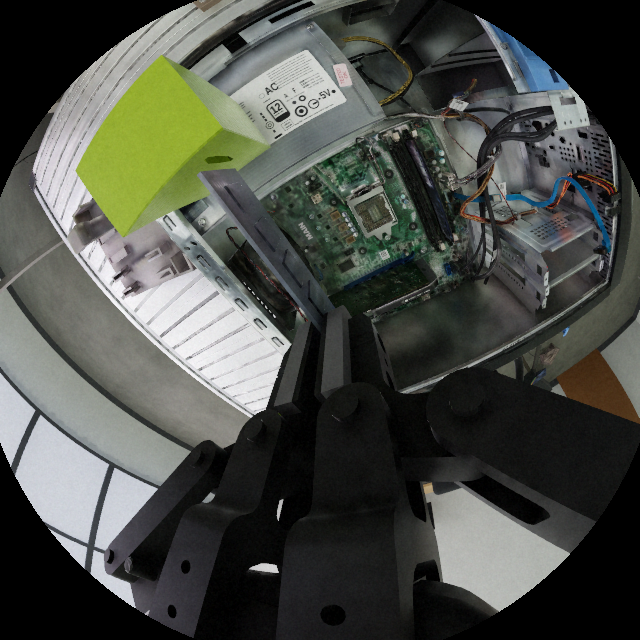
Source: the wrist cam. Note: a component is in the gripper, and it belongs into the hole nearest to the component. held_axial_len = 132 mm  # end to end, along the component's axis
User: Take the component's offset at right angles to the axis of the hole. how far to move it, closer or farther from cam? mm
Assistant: farther, 24.3 mm
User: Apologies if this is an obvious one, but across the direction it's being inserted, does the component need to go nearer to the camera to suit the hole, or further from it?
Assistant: further
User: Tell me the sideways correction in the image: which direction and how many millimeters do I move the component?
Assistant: Right, 2.5 mm
